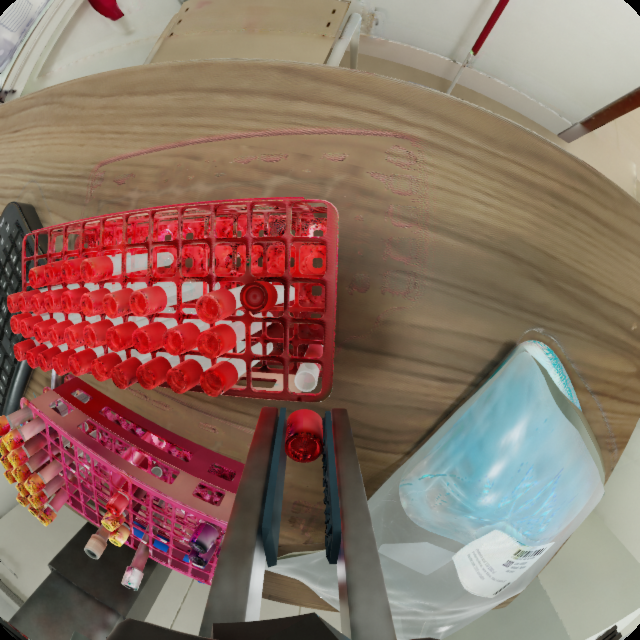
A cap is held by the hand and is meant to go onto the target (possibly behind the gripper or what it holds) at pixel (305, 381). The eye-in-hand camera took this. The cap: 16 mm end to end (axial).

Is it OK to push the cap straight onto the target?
Not yet. Swing the cap's tail end 6° to the left and 4° nearer to the camera, pivoting on its leading end. Move the cap 4.3 mm to the left and 6.0 mm nearer to the camera. Then slide it straight on.
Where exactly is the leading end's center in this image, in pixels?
[304, 424]
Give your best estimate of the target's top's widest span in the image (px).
23
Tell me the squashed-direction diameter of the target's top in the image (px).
21
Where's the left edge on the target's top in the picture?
[294, 378]
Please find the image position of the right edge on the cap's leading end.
[322, 427]
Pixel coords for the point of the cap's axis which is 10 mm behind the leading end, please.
[304, 438]
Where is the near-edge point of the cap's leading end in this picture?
[308, 409]
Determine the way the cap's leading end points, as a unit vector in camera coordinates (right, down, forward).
[-0.02, -0.24, 0.97]
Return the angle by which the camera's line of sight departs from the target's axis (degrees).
21
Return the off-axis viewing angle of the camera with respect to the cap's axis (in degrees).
34
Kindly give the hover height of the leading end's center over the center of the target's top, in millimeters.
30.9
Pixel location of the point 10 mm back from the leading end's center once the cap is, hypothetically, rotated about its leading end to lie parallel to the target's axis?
[301, 436]
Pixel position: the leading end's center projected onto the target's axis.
[297, 408]
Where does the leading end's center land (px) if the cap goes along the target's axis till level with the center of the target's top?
[311, 394]
